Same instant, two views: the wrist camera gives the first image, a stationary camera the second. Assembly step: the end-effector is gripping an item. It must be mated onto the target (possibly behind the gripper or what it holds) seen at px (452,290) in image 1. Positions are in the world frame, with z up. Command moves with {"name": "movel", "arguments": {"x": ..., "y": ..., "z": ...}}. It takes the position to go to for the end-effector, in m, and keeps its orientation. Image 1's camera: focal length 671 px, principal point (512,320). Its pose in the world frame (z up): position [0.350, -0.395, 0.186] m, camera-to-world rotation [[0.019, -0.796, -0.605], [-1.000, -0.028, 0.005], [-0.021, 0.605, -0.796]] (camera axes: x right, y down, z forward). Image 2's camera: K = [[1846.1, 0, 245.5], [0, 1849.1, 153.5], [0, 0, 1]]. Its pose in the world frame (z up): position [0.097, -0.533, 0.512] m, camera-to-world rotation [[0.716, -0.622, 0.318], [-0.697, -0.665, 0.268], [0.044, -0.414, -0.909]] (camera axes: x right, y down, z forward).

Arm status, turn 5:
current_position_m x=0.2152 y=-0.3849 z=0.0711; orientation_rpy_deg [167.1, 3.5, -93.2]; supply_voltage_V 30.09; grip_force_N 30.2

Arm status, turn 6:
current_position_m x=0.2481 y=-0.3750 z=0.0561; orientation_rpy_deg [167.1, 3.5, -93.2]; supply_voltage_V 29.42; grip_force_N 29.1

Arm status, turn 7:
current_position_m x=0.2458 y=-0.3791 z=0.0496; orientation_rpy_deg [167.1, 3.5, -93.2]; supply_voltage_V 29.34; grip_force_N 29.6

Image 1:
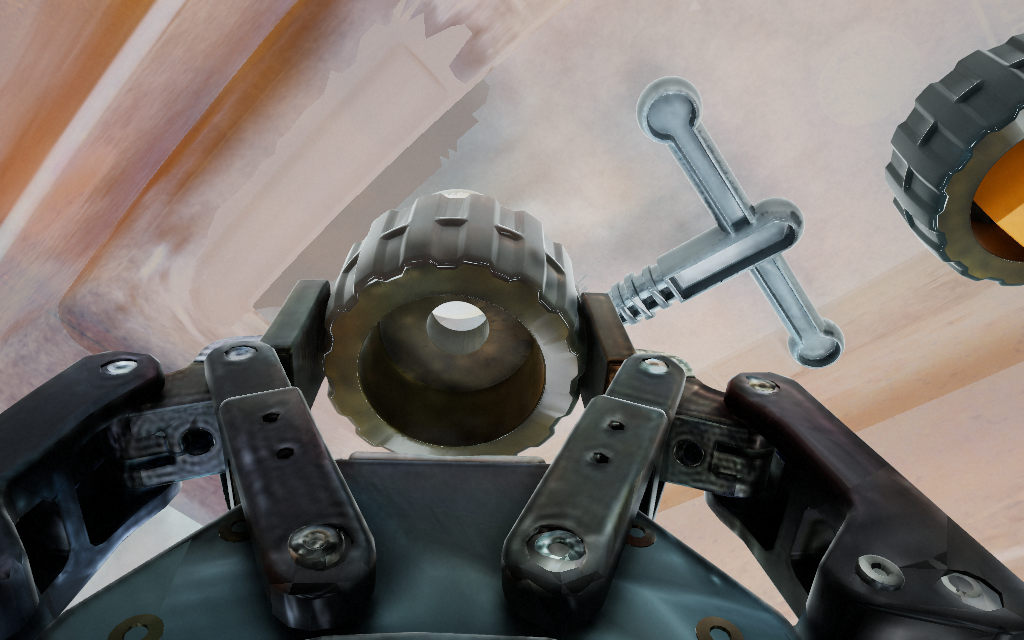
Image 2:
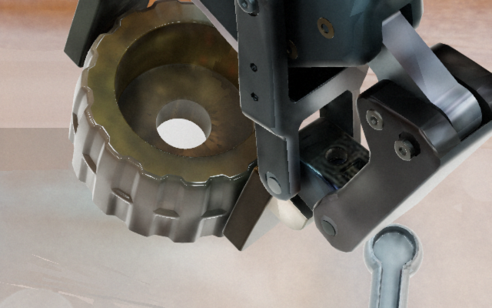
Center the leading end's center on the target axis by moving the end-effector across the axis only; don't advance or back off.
{"name": "movel", "arguments": {"x": 0.2460, "y": -0.3765, "z": 0.0496}}
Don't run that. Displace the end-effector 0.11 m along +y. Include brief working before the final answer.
Now at x=0.2458 y=-0.3791 z=0.0496
Move by x=0.0000 y=0.1100 z=0.0000
x: 0.2458 + 0.0000 = 0.2458
y: -0.3791 + 0.1100 = -0.2691
z: 0.0496 + 0.0000 = 0.0496
So: {"name": "movel", "arguments": {"x": 0.2458, "y": -0.2691, "z": 0.0496}}
